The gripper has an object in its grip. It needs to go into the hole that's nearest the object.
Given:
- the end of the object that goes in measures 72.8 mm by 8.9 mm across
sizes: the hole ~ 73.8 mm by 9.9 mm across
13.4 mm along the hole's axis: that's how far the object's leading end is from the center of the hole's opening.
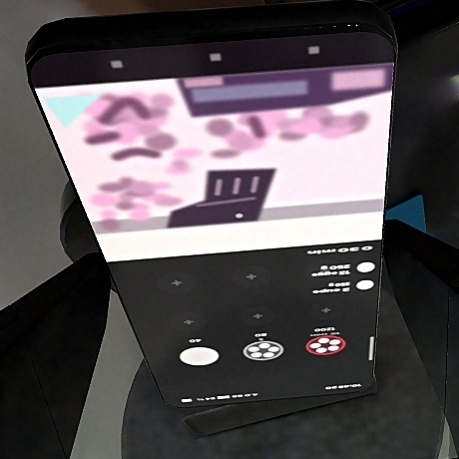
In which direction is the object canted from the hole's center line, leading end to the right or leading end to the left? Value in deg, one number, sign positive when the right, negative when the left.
-10
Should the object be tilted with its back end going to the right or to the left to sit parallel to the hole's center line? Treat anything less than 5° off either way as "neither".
left
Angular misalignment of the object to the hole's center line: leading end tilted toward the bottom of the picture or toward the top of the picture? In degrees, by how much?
3° down
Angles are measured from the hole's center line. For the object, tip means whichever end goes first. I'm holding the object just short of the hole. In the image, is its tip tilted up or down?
Down
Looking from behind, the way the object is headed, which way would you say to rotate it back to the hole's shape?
Counterclockwise.
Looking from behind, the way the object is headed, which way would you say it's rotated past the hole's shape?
Clockwise.
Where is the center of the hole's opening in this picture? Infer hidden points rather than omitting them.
(278, 405)
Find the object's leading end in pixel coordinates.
(269, 391)
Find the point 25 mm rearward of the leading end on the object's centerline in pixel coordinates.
(263, 358)
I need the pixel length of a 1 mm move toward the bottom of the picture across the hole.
2.7
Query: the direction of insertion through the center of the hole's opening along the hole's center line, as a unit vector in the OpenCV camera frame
[0.19, 0.61, 0.77]
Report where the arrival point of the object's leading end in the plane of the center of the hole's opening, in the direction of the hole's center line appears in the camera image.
(278, 405)
